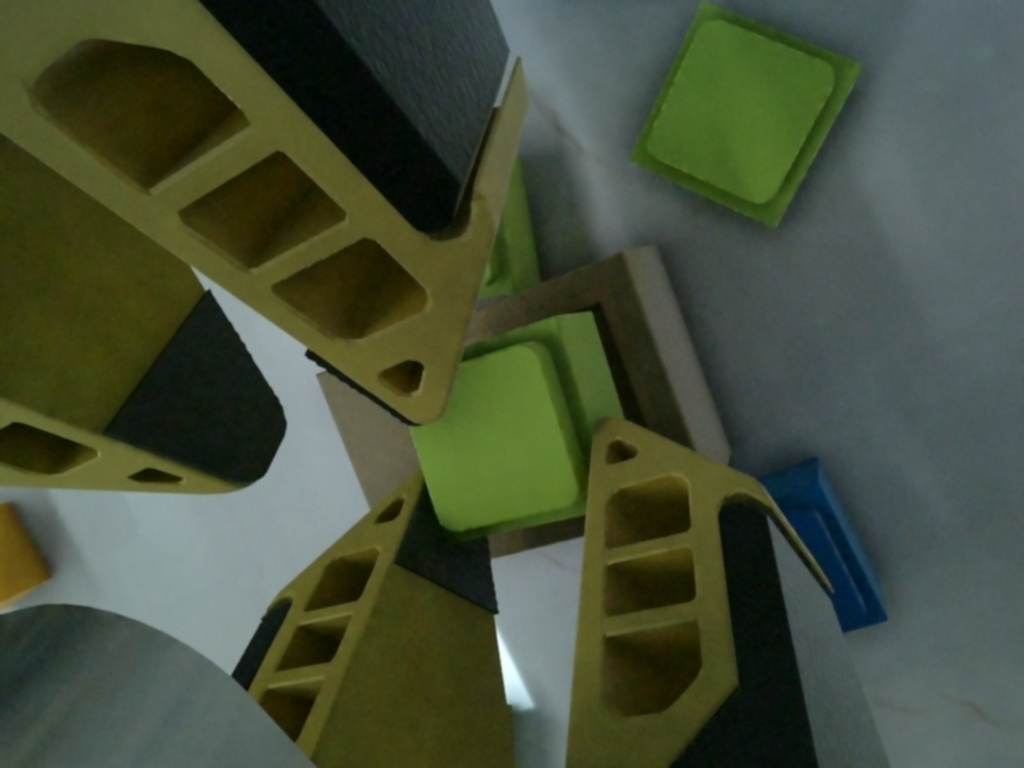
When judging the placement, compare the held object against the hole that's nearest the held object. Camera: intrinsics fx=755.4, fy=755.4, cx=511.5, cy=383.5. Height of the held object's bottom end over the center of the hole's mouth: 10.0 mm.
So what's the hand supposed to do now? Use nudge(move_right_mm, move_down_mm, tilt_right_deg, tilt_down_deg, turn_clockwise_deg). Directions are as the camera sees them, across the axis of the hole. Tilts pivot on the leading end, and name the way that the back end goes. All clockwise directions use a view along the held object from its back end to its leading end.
nudge(-0.1, 0.0, 3, 4, -2)

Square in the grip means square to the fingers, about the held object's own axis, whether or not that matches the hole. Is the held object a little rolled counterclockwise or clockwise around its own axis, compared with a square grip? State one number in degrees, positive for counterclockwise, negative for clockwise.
-1

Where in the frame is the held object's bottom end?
(539, 417)

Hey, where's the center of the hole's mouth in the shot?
(554, 405)

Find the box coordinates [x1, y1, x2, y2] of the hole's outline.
[458, 301, 658, 498]

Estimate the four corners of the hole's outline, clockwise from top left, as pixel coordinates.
(458, 355), (600, 301), (658, 458), (513, 498)

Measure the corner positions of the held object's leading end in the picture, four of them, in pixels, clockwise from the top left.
(444, 360), (591, 310), (643, 479), (492, 514)

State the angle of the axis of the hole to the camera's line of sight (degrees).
22°

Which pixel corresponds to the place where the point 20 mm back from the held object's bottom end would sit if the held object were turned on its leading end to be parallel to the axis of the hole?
(501, 447)

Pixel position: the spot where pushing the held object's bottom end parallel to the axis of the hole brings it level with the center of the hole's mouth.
(555, 405)

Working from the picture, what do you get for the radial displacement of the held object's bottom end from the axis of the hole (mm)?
0.1 mm
